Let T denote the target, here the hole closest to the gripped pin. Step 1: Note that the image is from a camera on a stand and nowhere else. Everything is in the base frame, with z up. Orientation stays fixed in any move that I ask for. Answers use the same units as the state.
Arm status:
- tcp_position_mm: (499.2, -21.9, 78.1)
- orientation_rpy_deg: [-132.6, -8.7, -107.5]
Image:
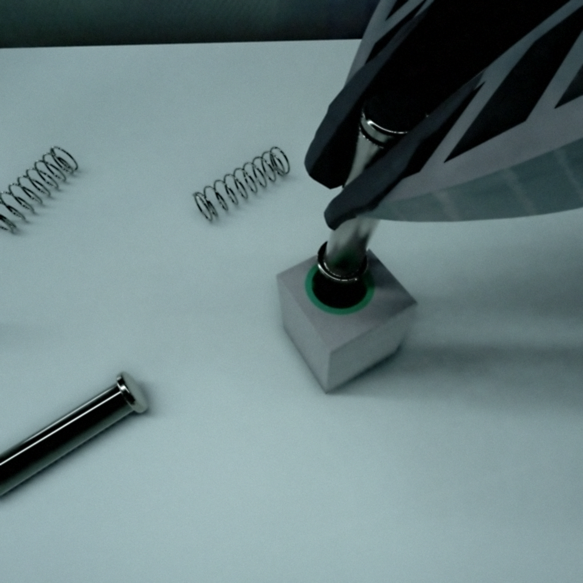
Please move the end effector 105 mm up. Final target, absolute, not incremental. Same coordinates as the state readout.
(499.2, -21.9, 183.1)
